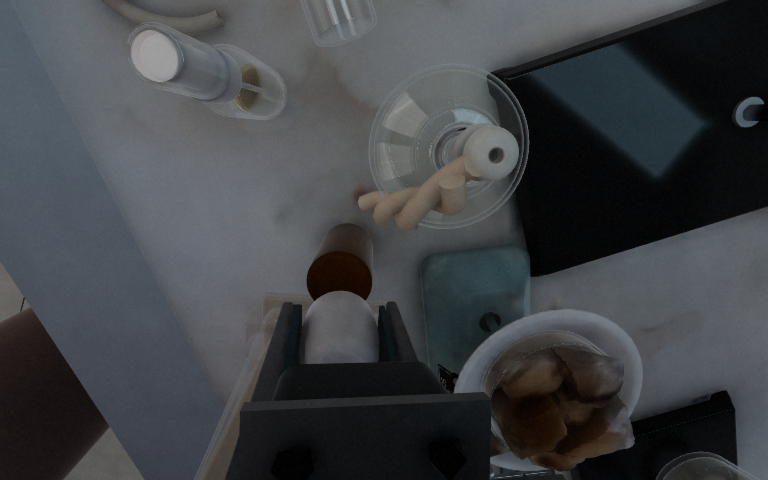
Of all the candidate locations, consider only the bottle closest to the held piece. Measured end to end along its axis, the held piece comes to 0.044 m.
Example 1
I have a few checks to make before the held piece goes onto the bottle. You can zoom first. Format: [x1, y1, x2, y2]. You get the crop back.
[260, 230, 460, 430]
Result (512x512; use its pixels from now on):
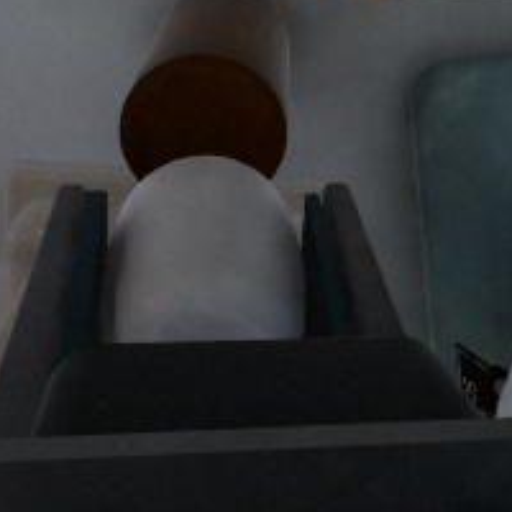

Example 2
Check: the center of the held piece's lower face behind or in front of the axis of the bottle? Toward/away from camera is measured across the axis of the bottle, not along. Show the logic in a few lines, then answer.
Leading end at (204, 241), bottle at (203, 140)
Gap along the axis ≈ 22.1 mm
Pushed straight on, it lands at (213, 180)
Its miss has a component of 38.2 px away from the viewer
Scale that way ≈ 4.87 px/mm
Offset = 38.2 / 4.87 = 7.8 mm
So: behind

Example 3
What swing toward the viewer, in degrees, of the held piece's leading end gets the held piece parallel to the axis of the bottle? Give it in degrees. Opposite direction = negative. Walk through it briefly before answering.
If it were straight, the held piece would be seen about 30° from end-on
It's seen about 21° from end-on
Its tail end leans 30 - 21 = 9° toward the viewer, so its leading end points away from the viewer
So: +9

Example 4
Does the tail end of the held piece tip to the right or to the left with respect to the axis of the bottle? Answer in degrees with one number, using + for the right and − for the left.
+3

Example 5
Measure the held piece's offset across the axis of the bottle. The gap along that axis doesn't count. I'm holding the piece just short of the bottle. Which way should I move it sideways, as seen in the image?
Left.
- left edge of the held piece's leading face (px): (114, 229)
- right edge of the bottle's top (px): (282, 153)
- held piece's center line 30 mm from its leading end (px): (204, 322)
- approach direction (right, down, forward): [-0.04, -0.29, 0.96]
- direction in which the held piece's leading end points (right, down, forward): [-0.12, -0.13, 0.98]
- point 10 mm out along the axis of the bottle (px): (198, 163)
